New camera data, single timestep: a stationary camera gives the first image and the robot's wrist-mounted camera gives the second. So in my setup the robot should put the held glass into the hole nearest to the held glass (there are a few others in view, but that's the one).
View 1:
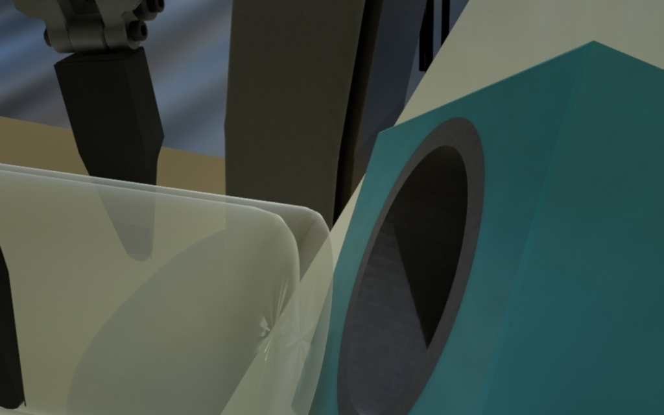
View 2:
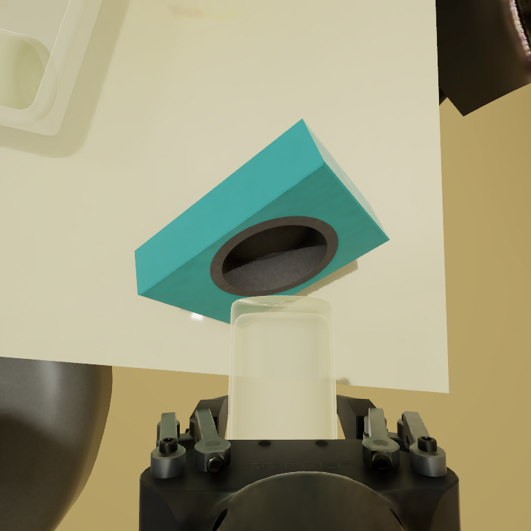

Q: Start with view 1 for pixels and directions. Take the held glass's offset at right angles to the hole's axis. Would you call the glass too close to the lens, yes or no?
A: No
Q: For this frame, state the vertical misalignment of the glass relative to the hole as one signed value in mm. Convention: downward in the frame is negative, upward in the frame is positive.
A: -20 mm
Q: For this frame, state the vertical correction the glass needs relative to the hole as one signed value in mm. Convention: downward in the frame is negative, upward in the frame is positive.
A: +20 mm
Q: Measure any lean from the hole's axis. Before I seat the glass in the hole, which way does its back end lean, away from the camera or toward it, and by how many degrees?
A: Away from the camera, by 25 degrees.
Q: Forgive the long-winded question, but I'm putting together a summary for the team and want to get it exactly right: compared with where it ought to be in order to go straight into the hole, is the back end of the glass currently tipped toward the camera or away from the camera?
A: Away
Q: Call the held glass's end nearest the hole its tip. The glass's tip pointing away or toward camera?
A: toward
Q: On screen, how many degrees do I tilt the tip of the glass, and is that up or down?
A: 8°, down
